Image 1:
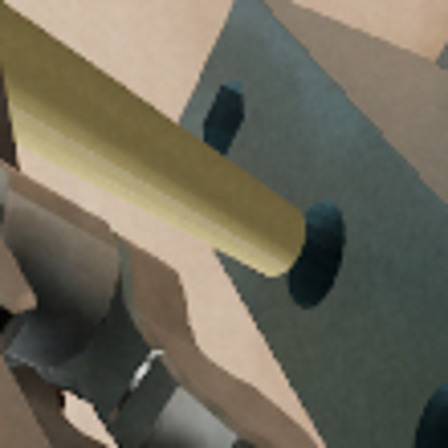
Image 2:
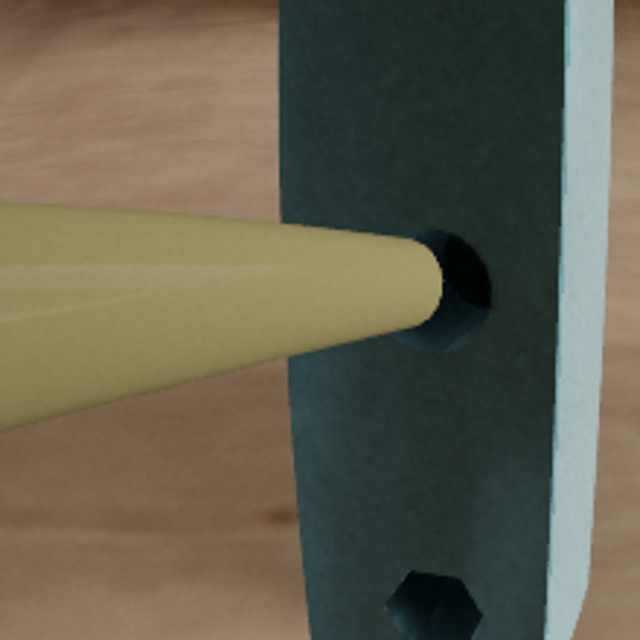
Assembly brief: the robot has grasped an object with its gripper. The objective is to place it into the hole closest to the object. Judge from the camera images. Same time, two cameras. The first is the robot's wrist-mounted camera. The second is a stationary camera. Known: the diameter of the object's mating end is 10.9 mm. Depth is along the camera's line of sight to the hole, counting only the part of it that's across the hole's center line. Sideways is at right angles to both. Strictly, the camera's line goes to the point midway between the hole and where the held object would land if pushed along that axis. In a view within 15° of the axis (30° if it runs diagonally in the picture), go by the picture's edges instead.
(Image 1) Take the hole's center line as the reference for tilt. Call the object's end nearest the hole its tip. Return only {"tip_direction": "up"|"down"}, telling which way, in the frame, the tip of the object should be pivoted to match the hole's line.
{"tip_direction": "up"}

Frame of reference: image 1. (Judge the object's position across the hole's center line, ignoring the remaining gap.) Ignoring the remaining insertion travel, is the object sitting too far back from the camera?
No.

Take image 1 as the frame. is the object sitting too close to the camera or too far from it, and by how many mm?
too close to the camera, 1.9 mm

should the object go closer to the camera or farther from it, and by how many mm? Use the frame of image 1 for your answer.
farther from the camera, 1.9 mm

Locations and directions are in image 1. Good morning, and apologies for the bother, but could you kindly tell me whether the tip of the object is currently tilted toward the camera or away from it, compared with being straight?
Away
